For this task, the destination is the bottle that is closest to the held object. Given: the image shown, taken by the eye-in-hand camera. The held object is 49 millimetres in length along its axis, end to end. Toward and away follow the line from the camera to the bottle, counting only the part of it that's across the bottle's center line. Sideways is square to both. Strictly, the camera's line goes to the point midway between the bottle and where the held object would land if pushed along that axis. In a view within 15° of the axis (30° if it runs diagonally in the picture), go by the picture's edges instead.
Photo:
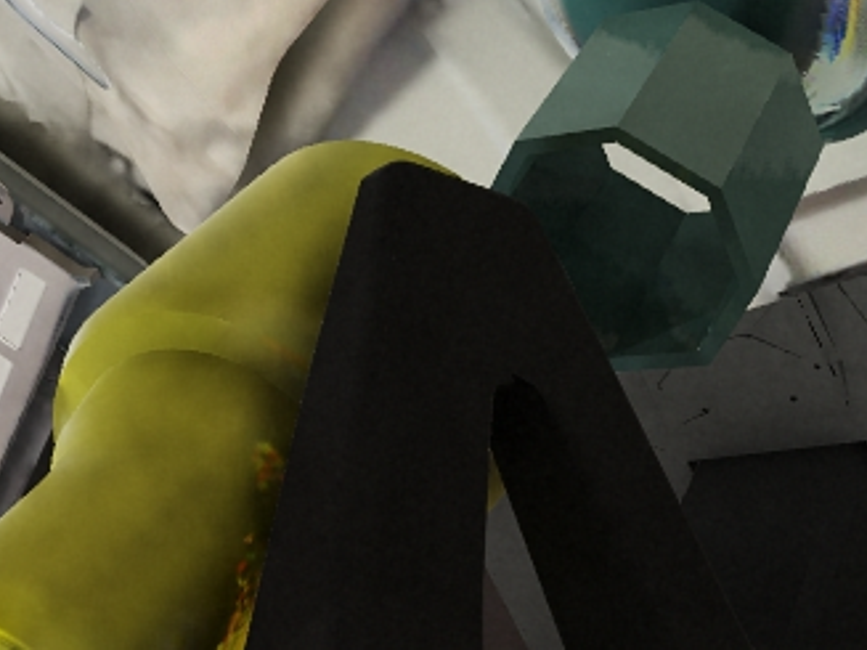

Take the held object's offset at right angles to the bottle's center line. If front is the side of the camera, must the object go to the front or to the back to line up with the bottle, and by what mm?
To the front, 5 mm.
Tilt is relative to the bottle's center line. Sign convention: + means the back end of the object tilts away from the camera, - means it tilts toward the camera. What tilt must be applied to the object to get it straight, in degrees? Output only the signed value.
+3
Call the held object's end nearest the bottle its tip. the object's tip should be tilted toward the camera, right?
yes
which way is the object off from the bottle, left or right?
left
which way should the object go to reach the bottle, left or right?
right
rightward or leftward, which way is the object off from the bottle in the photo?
leftward
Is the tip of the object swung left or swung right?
It's swung right.
